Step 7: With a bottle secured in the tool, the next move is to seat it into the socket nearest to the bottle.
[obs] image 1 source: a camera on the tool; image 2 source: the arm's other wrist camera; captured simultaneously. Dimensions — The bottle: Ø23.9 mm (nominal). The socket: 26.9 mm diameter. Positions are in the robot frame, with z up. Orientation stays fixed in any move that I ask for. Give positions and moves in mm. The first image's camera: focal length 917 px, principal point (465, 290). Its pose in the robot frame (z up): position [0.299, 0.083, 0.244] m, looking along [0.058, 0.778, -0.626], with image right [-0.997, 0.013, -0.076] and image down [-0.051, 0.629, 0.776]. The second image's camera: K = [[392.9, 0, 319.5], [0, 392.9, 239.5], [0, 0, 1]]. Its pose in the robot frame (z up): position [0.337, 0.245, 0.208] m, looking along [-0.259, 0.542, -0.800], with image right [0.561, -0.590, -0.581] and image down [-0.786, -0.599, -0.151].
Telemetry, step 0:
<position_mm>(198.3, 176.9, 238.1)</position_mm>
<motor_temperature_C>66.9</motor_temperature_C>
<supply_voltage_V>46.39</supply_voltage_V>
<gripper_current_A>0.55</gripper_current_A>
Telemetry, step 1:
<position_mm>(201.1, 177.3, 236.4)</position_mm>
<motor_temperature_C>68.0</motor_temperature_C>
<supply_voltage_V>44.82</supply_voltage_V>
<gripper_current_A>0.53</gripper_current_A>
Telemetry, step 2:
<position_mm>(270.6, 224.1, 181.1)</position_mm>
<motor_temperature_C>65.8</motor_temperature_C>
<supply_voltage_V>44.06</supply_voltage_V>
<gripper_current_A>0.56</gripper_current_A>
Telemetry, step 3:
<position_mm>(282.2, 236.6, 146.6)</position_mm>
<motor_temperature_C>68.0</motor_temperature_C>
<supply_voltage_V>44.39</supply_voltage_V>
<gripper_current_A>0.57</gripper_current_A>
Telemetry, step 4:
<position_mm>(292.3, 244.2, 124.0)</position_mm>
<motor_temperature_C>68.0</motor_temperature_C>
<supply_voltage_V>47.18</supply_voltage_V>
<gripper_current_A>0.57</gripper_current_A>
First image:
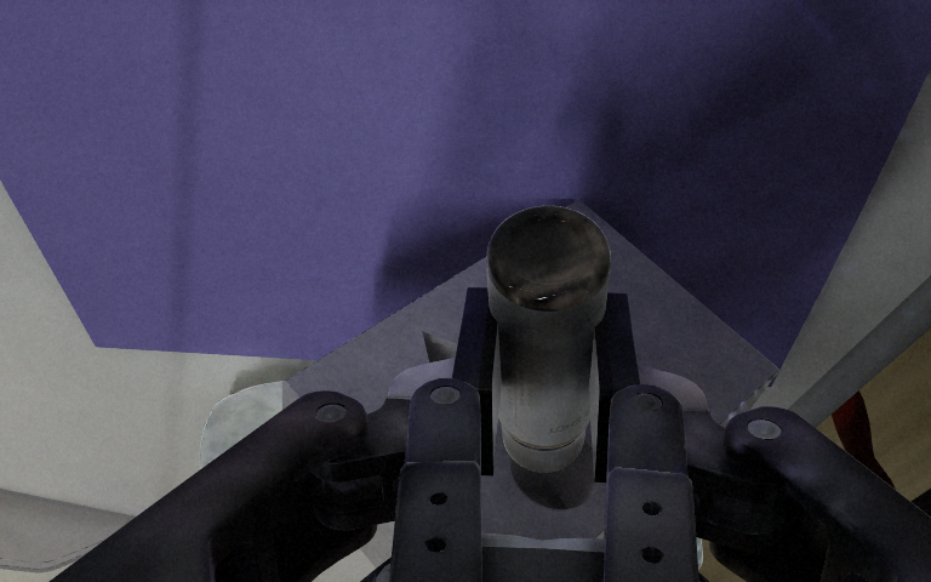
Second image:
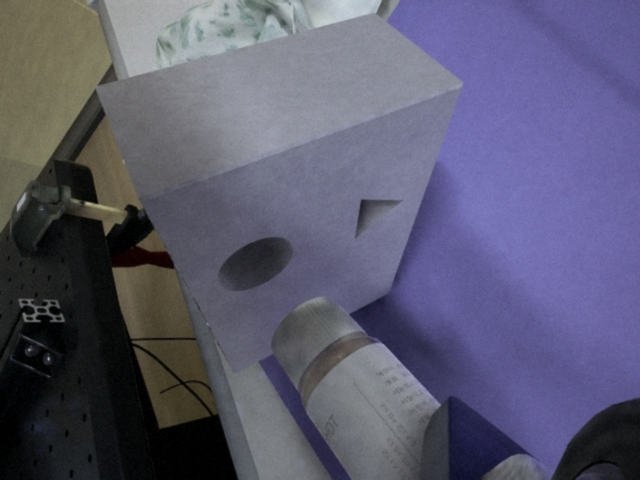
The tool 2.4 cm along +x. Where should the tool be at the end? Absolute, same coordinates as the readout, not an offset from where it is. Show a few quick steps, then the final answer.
Now at (292.3, 244.2, 124.0)
Move by (24.0, 0.0, 0.0)
x: 292.3 + 24.0 = 316.3
y: 244.2 + 0.0 = 244.2
z: 124.0 + 0.0 = 124.0
Final answer: (316.3, 244.2, 124.0)
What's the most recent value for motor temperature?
68.0 C
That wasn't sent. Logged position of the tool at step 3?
(282.2, 236.6, 146.6)
